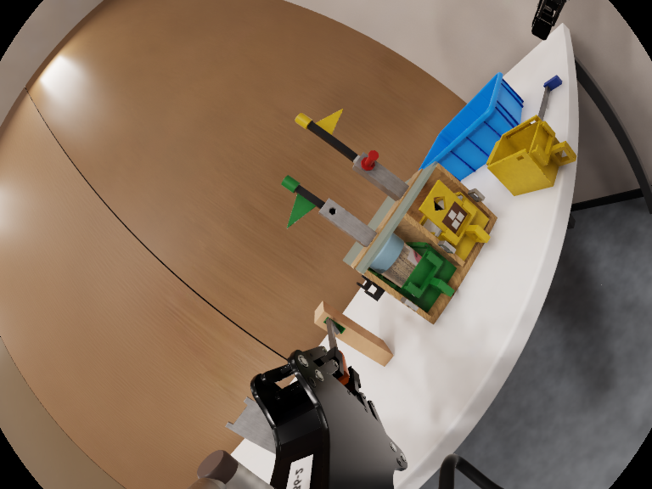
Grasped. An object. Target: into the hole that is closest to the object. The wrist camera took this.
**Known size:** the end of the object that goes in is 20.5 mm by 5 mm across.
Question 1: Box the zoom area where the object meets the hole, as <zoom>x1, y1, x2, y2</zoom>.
<zoom>290, 270, 390, 370</zoom>
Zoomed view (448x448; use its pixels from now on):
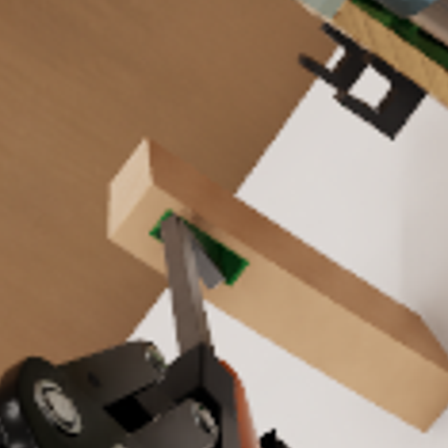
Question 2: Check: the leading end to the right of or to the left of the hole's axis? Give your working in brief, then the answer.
Leading end at [191, 248], hole at [199, 248]
Gap along the axis ≈ 2.5 mm
Pushed straight in, it lands at [191, 245]
Its miss has a component of 7.8 px to the left
Scale that way ≈ 4.01 px/mm
Offset = 7.8 / 4.01 = 1.9 mm
=> left
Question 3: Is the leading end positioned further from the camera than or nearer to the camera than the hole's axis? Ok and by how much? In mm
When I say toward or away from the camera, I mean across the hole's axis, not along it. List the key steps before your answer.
Leading end at [191, 248], hole at [199, 248]
Gap along the axis ≈ 2.5 mm
Pushed straight in, it lands at [191, 245]
Its miss has a component of 4.6 px nearer to the camera
Scale that way ≈ 3.71 px/mm
Offset = 4.6 / 3.71 = 1.2 mm
=> nearer, 1.2 mm
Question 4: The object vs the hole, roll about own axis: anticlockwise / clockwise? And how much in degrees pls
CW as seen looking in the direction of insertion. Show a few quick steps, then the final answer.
Across its leading end, its midline runs from [183, 254] to [199, 242]
Matched to the hole, that would run from [185, 256] to [197, 240]
So it's rolled about 18° clockwise
=> clockwise, 18°
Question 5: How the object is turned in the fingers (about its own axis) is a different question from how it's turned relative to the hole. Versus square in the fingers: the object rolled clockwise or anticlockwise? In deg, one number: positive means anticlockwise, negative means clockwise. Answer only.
0
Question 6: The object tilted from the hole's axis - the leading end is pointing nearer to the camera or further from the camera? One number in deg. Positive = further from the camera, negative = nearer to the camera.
+1
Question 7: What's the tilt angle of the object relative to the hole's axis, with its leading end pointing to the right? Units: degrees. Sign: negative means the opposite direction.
0
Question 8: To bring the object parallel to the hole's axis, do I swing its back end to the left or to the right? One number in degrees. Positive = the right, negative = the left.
0
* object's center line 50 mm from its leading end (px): [207, 318]
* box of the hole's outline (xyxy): [153, 211, 245, 283]
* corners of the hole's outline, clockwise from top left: [171, 211], [245, 260], [227, 283], [153, 235]
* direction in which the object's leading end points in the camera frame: [-0.04, 0.01, 1.00]
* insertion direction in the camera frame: [-0.04, -0.01, 1.00]
